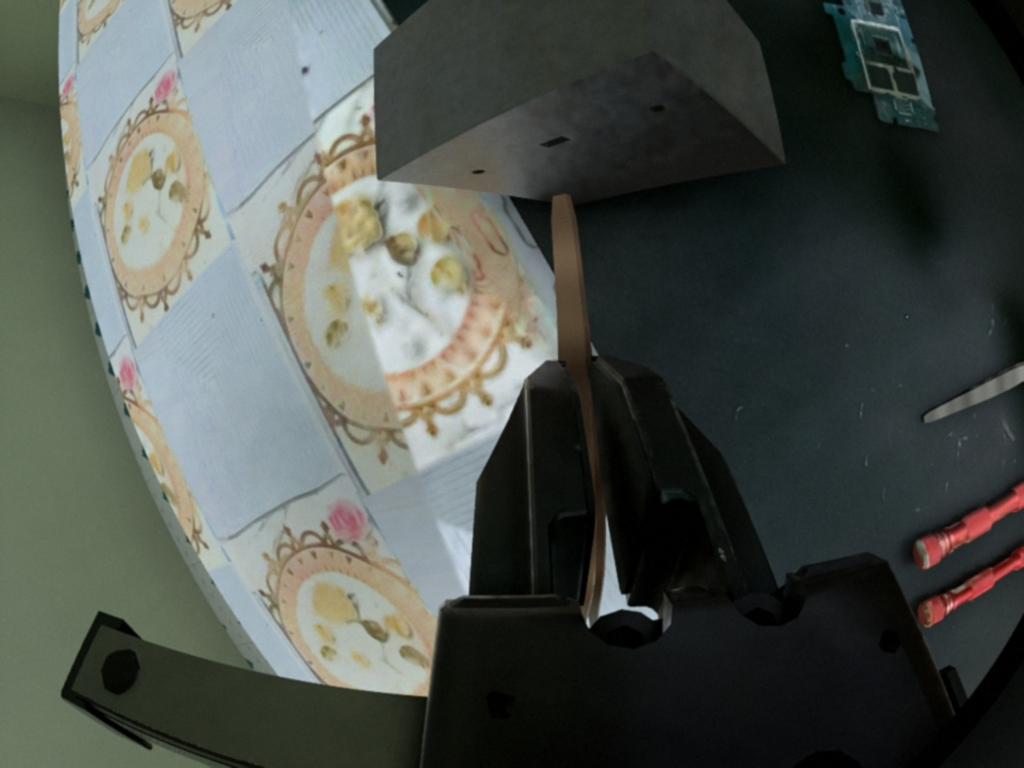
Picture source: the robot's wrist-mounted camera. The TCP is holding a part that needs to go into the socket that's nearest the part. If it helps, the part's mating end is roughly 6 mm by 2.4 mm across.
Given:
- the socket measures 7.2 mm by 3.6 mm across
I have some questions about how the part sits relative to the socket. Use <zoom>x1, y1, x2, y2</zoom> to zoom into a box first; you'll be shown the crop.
<zoom>400, 90, 650, 340</zoom>
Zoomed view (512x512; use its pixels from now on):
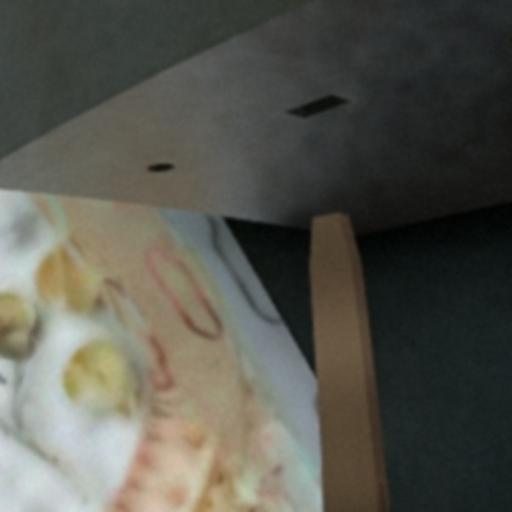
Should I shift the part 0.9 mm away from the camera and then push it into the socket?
Not yet. That move goes the wrong way. Twist the part 10° counterclockwise, as seen from its rear end. Move the part 0.9 mm toward the camera. Then guide it straight in.
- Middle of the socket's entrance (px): (317, 106)
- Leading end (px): (330, 216)
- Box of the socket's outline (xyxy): [283, 94, 352, 118]
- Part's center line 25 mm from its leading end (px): (351, 437)
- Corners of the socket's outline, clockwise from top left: (283, 112), (331, 94), (352, 101), (304, 118)
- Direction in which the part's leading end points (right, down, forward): [-0.09, -0.98, -0.17]
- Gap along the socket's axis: 13.1 mm
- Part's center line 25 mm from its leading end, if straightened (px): (351, 437)
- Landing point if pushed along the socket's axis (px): (318, 109)
